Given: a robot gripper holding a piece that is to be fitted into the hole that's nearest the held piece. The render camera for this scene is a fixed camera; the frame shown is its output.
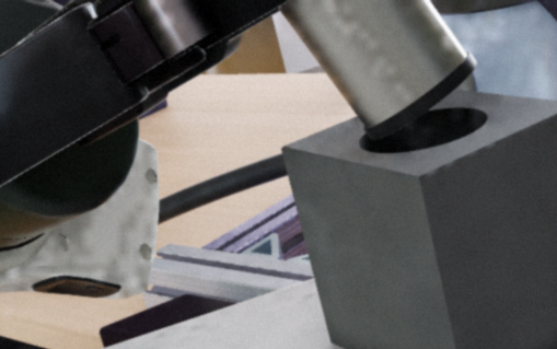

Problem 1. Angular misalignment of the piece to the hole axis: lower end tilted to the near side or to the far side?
Near side
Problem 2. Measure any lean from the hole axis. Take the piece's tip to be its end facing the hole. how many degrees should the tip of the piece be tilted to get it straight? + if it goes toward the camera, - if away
-6°
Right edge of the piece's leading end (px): x=477, y=63
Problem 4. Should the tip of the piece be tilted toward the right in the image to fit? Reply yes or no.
no
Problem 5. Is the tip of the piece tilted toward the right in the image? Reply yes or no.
yes
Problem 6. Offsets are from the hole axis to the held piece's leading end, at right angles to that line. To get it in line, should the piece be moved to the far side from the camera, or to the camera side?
To the far side from the camera, 1.6 mm.
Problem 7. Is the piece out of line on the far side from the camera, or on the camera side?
On the camera side, 1.6 mm.
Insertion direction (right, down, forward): [0.23, 0.91, 0.33]
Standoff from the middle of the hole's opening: 7.5 mm
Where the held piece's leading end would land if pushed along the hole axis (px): x=429, y=129
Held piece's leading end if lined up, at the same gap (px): x=416, y=101
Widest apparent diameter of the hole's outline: 132 px
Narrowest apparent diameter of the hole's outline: 37 px
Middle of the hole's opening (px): x=422, y=129
